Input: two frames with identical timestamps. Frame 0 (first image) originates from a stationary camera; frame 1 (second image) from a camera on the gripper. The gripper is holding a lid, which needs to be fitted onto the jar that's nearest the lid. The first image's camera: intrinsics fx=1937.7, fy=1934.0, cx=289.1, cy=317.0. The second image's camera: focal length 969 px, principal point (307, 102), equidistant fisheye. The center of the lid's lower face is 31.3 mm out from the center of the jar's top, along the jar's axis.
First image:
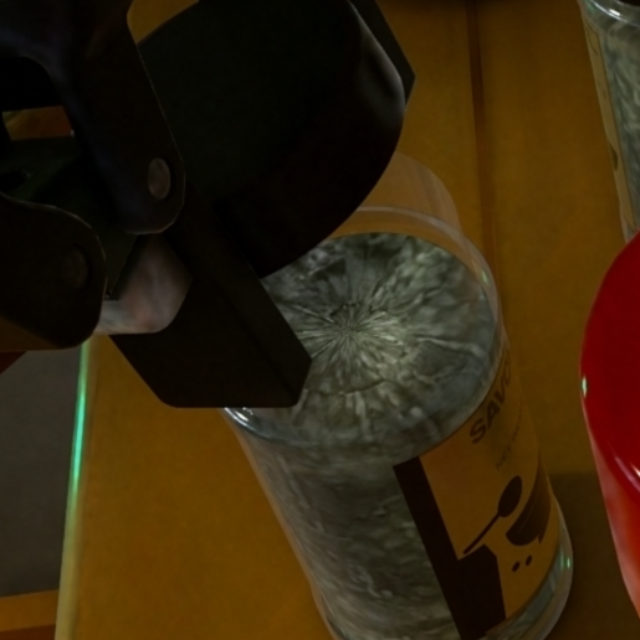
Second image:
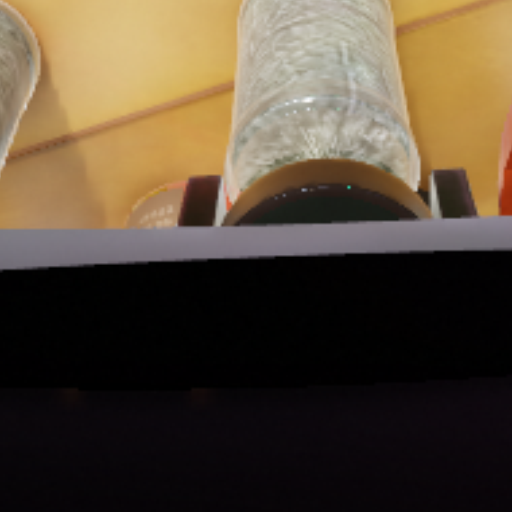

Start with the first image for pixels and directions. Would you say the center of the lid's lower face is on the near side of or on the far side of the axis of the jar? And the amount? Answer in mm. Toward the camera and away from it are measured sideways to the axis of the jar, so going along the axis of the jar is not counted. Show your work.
The first image: leading end at (254, 163), jar at (343, 315)
The second image: leading end at (328, 261), jar at (322, 181)
Let g be the gap along the axis, d the offset away from the first image's camera, and s the offset to the right in the first image
s ≈ -3.6 mm
In the first image it looks 23.0 mm out along the axis: 0.66 g + 0.75 d + 0.01 s = 23.0
In the second image it looks 15.9 mm out along the axis: 0.62 g - 0.44 d + 0.65 s = 15.9
Solving: g = 31.5 mm, d = 3.0 mm
Final answer: 3.0 mm to the far side

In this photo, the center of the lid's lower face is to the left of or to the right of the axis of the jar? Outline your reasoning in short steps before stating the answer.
Leading end at (254, 163), jar at (343, 315)
Gap along the axis ≈ 31.3 mm
Pushed straight on, it lands at (314, 310)
Its miss has a component of 25.2 px left
Scale that way ≈ 6.95 px/mm
Offset = 25.2 / 6.95 = 3.6 mm
Final answer: left

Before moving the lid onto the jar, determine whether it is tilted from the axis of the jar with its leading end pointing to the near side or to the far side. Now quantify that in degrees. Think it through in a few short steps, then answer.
If it were straight, the lid would be seen about 47° from end-on
It's seen about 55° from end-on
Its rear end leans 55 - 47 = 8° to the far side, so its leading end points to the near side
Final answer: 8° to the near side
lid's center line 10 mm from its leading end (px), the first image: (216, 113)
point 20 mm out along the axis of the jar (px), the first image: (308, 224)
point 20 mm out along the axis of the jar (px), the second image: (325, 241)
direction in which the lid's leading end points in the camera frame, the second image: [0.01, -0.34, 0.94]
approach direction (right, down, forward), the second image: [-0.02, -0.56, 0.83]
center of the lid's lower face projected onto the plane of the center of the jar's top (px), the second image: (323, 164)
